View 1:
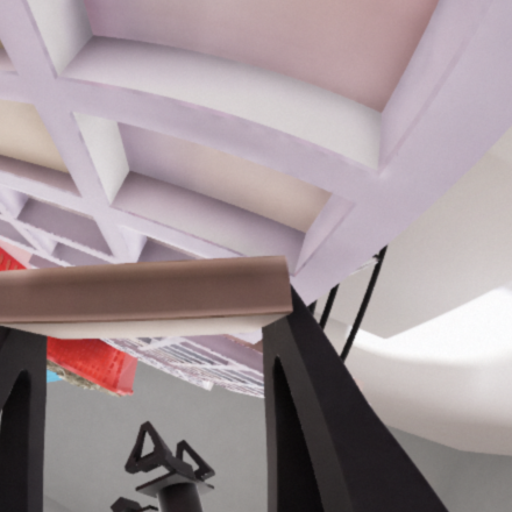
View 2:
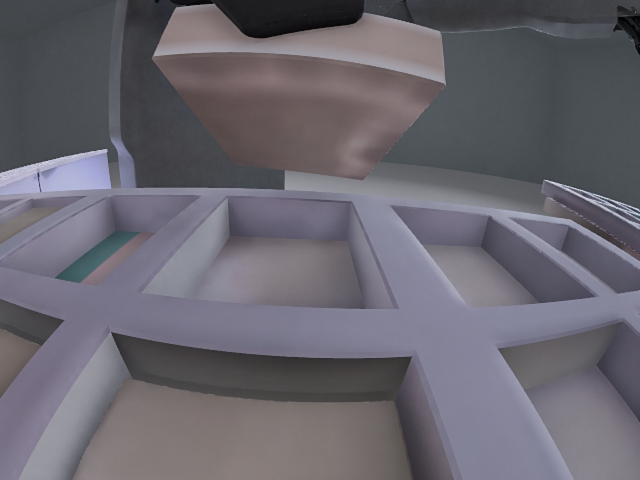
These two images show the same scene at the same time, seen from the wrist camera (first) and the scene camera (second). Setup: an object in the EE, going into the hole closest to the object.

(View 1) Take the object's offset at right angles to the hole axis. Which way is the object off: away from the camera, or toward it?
away
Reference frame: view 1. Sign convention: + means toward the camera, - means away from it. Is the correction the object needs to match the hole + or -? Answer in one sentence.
The correction is +.
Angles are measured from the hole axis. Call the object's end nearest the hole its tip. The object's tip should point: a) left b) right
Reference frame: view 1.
b
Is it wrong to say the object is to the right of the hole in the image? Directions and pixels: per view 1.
Yes
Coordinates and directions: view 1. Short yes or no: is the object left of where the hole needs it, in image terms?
Yes
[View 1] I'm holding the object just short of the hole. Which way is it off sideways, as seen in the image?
Left.
